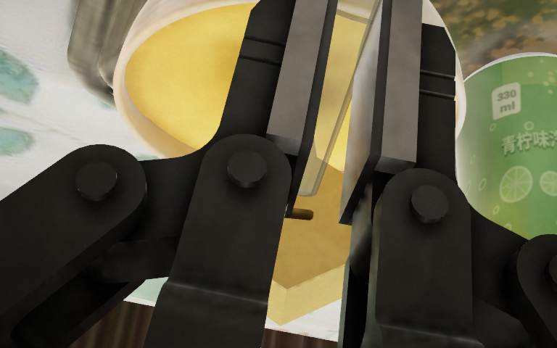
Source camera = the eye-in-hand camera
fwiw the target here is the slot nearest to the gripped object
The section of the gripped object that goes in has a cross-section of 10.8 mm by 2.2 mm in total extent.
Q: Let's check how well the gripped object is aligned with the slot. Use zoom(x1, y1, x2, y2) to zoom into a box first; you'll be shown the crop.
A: zoom(250, 160, 350, 260)
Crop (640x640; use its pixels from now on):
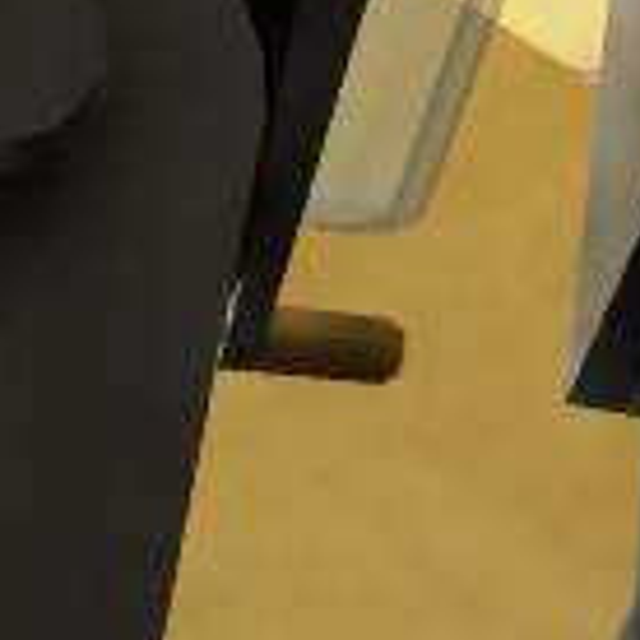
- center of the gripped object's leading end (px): (289, 213)
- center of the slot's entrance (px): (273, 339)
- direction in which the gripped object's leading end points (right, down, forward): [-0.12, 0.46, 0.88]
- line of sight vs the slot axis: 26°
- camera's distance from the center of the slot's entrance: 19.3 cm
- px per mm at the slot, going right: 21.7
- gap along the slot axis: 15.6 mm
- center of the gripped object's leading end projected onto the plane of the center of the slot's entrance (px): (264, 370)
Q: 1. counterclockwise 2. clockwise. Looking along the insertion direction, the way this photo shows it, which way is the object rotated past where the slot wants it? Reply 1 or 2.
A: 2
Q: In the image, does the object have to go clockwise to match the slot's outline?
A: No.
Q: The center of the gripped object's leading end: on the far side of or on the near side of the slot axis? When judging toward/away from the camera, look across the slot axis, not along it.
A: near side
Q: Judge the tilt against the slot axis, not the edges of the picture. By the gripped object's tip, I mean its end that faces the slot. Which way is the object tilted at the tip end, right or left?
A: Left
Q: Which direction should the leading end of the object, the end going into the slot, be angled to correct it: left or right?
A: right
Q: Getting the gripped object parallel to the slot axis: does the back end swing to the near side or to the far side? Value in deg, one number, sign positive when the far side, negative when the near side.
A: 1
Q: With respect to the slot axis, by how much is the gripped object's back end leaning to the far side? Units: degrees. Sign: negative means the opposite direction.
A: -1
